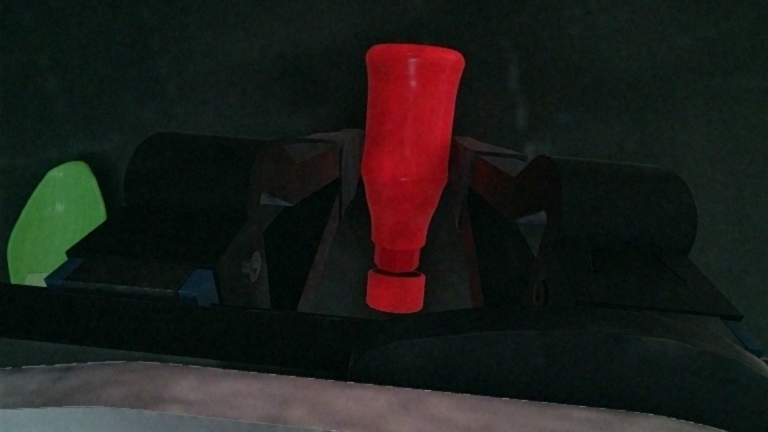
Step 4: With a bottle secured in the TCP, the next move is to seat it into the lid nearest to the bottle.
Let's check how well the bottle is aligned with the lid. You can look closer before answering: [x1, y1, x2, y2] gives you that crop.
[310, 110, 500, 300]
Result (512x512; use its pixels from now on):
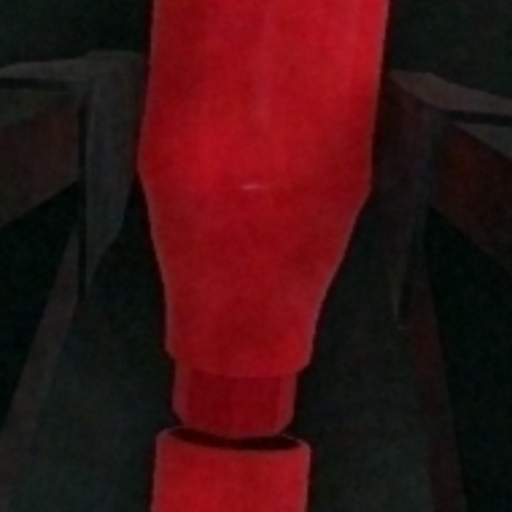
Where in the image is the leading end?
(232, 414)
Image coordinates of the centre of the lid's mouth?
(234, 438)
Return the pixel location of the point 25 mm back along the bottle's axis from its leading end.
(249, 232)
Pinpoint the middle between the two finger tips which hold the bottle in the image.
(257, 113)
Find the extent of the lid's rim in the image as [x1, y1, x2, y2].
[170, 427, 299, 450]
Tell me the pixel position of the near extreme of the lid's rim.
(233, 449)
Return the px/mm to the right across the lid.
7.5
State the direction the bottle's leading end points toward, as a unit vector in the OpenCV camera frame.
[-0.08, 0.95, 0.29]
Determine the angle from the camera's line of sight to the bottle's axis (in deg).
66.7
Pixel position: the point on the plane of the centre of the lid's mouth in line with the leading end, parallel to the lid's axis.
(230, 437)
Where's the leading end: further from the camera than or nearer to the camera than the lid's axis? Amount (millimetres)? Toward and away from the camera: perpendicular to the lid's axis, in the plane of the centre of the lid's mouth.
Hard to tell from this view: probably between 9.0 mm nearer and 1.0 mm further. I'd look again from closer, or from another side.
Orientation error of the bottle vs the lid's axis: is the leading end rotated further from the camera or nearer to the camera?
Further
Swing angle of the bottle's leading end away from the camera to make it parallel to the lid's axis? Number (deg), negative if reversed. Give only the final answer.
-15.3
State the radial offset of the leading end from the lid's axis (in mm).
0.5
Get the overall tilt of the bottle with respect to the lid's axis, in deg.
15.4
